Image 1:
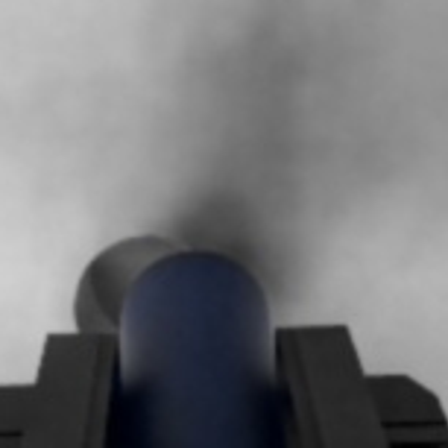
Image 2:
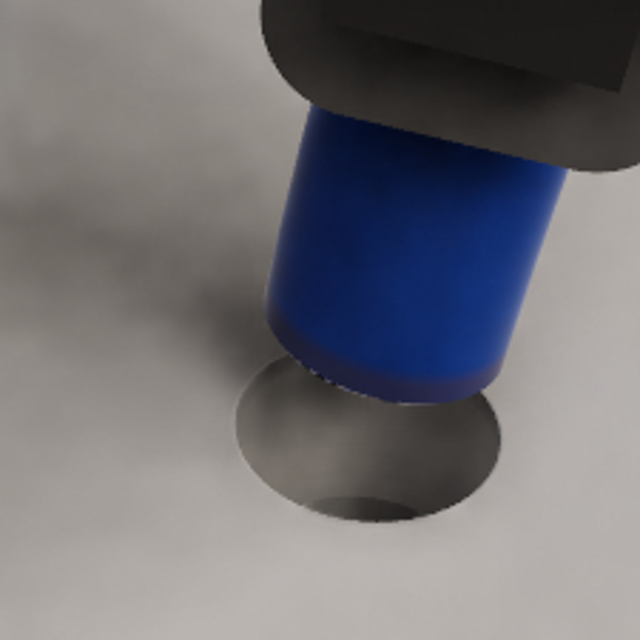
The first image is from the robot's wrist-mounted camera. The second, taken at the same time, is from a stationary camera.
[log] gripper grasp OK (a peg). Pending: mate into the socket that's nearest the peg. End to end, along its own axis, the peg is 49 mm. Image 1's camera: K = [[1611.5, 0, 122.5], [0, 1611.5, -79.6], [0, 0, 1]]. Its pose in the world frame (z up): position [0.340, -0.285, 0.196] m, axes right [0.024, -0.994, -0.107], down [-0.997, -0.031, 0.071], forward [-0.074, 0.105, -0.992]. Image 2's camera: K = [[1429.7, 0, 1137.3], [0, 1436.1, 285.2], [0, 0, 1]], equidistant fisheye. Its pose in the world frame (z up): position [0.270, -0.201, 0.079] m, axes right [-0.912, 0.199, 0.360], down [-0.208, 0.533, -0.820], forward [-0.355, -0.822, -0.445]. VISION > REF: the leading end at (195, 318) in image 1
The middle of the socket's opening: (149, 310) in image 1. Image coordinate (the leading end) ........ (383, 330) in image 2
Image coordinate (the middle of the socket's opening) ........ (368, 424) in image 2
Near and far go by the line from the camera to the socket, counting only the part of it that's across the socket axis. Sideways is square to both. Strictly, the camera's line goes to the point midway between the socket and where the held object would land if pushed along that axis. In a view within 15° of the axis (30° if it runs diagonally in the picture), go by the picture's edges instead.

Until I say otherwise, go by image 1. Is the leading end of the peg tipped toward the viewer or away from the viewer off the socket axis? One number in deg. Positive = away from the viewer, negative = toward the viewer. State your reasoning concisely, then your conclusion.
Leading end at (195, 318)
20 mm back along its center line: (199, 409)
If it were straight, that would be at (182, 383)
The difference has a component of 22.6 px away from the viewer
At about 9.98 px/mm, that's 22.6 / 9.98 = 2.3 mm
Its back end leans asin(2.3 / 20) = 7° that way, so its leading end points toward the viewer
Answer: -7

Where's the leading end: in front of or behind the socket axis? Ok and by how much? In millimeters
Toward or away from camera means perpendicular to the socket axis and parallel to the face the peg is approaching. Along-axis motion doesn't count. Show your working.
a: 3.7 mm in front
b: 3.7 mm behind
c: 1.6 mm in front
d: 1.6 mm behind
Image 1: leading end at (195, 318), socket at (149, 310)
Image 2: leading end at (383, 330), socket at (368, 424)
Let g be the gap along the axis, d the offset away from image 1's camera, and s the offset to the right in image 1
s ≈ 5.1 mm
In image 1 it looks -0.7 mm out along the axis: 0.32 g + 0.95 d - 0.04 s = -0.7
In image 2 it looks 5.9 mm out along the axis: 0.77 g - 0.25 d + 0.59 s = 5.9
Solving: g = 3.2 mm, d = -1.6 mm
Answer: c

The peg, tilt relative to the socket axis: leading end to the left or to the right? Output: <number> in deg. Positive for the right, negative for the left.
-6

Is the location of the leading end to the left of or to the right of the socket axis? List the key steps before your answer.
Leading end at (195, 318), socket at (149, 310)
Gap along the axis ≈ 3.3 mm
Pushed straight in, it lands at (197, 308)
Its miss has a component of 45.8 px to the right
Scale that way ≈ 9.0 px/mm
Offset = 45.8 / 9.0 = 5.1 mm
Answer: Right
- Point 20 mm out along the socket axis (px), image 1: (131, 372)
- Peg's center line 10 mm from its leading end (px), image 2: (422, 192)
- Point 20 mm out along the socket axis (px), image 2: (397, 135)
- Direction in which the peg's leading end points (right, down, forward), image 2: [-0.46, 0.83, 0.32]
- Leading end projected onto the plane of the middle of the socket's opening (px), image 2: (379, 371)
